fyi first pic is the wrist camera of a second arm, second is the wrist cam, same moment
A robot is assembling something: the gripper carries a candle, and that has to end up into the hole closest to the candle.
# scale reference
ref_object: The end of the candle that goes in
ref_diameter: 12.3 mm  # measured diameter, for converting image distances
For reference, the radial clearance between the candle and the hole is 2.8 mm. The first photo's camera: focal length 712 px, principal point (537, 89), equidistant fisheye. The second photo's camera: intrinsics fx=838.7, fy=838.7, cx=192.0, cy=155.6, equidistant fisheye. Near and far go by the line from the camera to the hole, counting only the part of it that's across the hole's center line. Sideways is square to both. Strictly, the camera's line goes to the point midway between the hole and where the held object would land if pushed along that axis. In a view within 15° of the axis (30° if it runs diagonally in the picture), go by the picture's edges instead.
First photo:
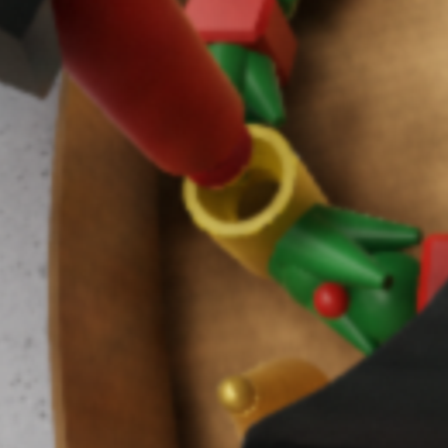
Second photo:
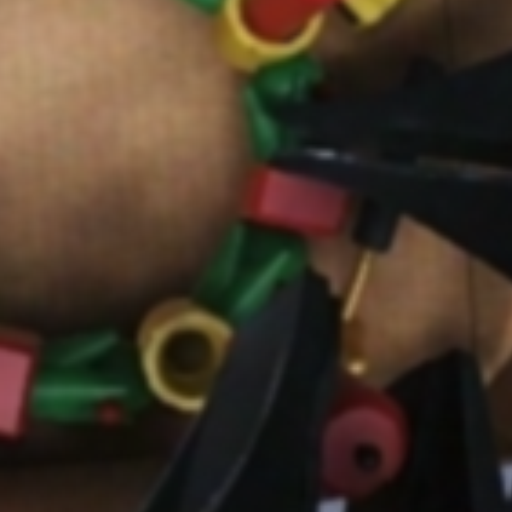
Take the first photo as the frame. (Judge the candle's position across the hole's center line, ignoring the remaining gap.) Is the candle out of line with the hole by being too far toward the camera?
Yes

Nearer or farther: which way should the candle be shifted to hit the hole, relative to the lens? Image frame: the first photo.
Farther

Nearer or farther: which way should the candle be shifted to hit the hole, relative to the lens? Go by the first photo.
Farther
